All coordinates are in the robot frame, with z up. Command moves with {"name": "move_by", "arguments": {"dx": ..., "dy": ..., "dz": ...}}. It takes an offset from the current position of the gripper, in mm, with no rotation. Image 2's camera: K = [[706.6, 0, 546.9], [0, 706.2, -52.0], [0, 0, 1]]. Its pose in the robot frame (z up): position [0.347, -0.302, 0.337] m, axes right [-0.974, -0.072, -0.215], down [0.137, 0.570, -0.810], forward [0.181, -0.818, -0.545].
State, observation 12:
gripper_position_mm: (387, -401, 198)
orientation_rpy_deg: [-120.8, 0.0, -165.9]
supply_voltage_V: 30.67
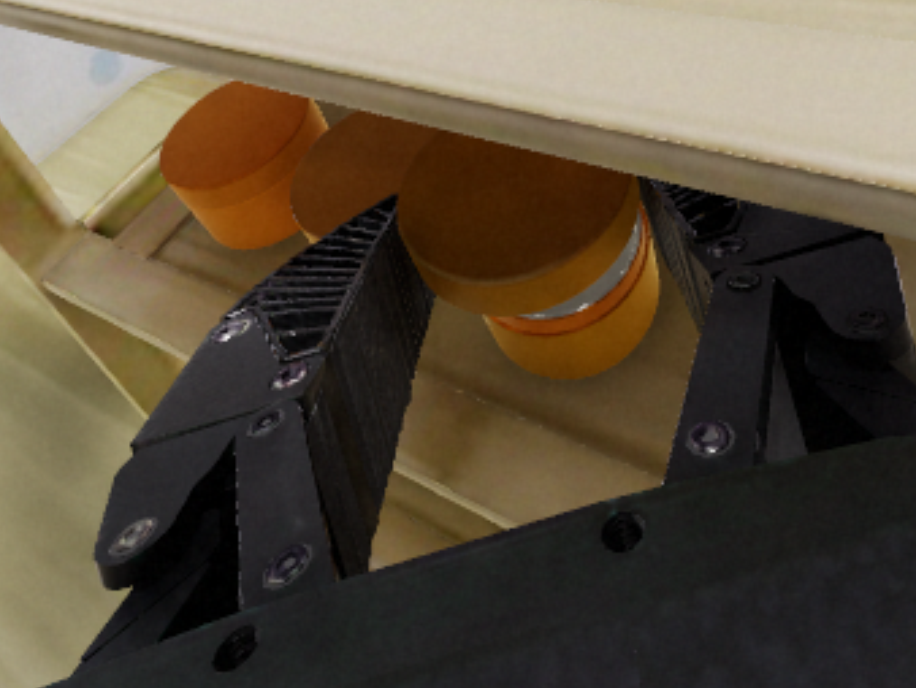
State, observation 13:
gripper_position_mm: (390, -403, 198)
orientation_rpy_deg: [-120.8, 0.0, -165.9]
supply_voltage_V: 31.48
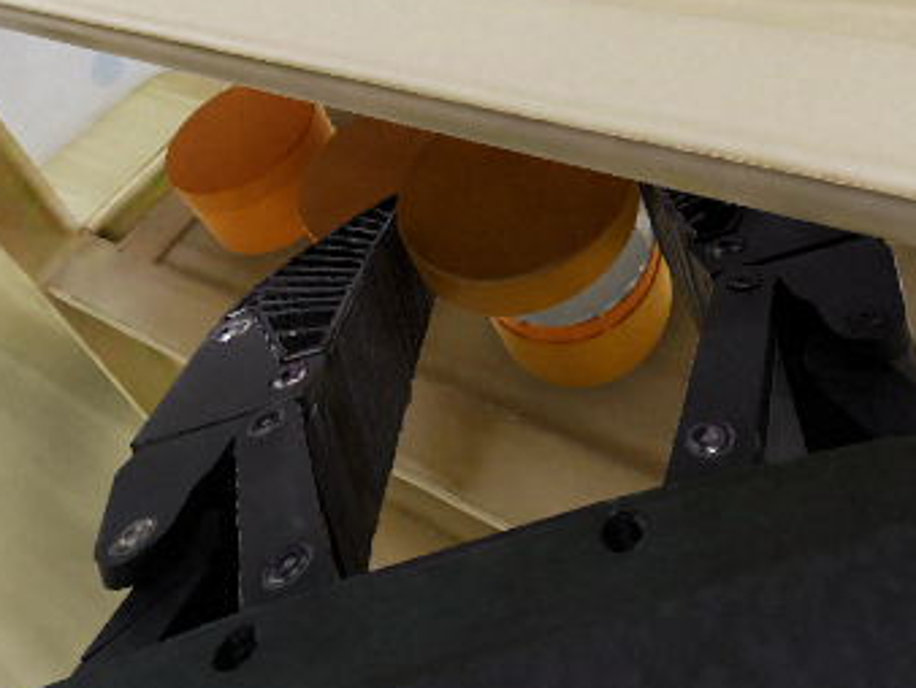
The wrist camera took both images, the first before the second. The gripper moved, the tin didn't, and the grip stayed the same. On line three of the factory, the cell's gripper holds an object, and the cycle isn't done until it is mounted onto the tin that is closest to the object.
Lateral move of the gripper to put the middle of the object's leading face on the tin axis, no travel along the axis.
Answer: {"name": "move_by", "arguments": {"dx": -1, "dy": -15, "dz": 0}}
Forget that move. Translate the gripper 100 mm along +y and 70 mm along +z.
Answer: {"name": "move_by", "arguments": {"dx": 0, "dy": 100, "dz": 70}}
